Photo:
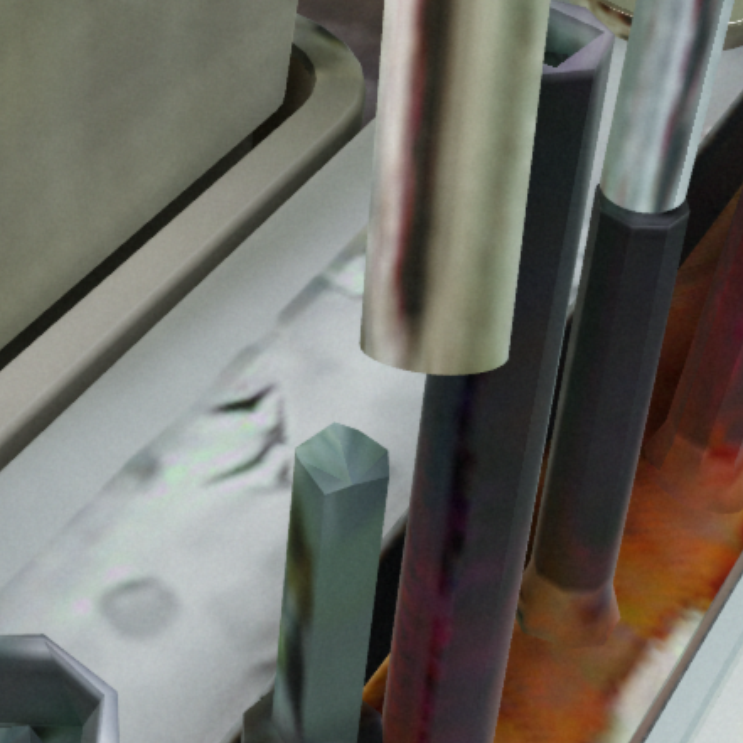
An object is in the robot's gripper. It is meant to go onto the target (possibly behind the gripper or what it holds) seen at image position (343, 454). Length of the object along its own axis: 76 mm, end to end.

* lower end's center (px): x=433, y=349
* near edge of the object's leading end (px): x=431, y=374
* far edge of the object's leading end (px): x=436, y=326
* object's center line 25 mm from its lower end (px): x=464, y=34
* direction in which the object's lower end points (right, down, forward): [-0.06, 0.88, 0.47]
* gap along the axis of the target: 12.7 mm
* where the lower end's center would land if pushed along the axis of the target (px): x=417, y=458
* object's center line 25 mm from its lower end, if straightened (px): x=474, y=81

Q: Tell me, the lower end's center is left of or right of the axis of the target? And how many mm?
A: right, 6.6 mm

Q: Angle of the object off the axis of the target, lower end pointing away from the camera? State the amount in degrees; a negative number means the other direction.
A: -22

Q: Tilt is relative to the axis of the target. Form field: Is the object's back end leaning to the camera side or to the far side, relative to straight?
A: The back end leans 22° to the far side.
